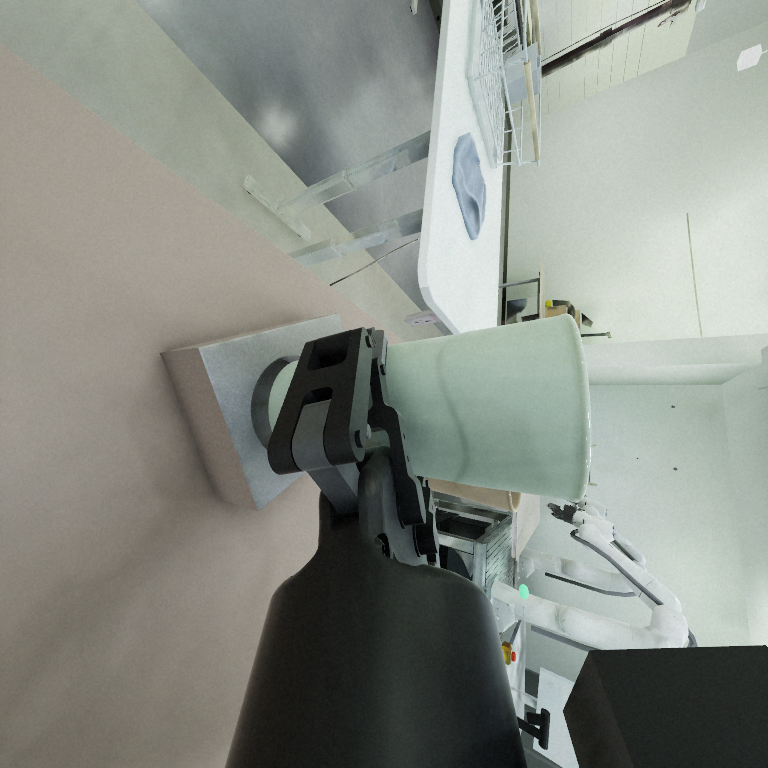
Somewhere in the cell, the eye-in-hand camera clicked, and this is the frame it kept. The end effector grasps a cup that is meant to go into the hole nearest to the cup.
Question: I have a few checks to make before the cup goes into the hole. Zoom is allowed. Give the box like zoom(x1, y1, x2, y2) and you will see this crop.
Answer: zoom(160, 160, 620, 620)
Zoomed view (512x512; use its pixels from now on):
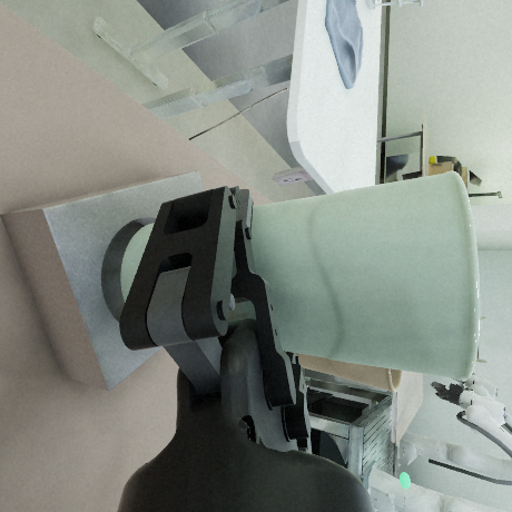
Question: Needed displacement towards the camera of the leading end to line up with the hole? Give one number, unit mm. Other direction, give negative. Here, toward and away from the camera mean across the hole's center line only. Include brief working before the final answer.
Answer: Leading end at [157, 275], hole at [152, 274]
Gap along the axis ≈ 5.1 mm
Pushed straight in, it lands at [152, 275]
Its miss has a component of 0.1 px farther from the camera
Scale that way ≈ 1.22 px/mm
Offset = 0.1 / 1.22 = 0.1 mm
So: 0.1
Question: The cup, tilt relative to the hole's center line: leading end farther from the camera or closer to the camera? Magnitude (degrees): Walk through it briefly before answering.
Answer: If it were straight, the cup would be seen about 43° from end-on
It's seen about 52° from end-on
Its rear end leans 52 - 43 = 9° farther from the camera, so its leading end points closer to the camera
So: Closer, 9°
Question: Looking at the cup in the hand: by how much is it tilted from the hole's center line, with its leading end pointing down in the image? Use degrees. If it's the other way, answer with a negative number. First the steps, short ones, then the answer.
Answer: Leading end at [157, 275]
50 mm back along its center line: [230, 275]
If it were straight, that would be at [223, 278]
The difference has a component of 3.7 px up in the image
At about 1.82 px/mm, that's 3.7 / 1.82 = 2.0 mm
Its rear end leans asin(2.0 / 50) = 2° that way, so its leading end points down in the image
So: 2
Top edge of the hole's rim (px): [155, 218]
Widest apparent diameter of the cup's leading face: 105 px
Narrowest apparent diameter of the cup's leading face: 68 px
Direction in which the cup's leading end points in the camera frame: [-0.92, 0.04, 0.39]
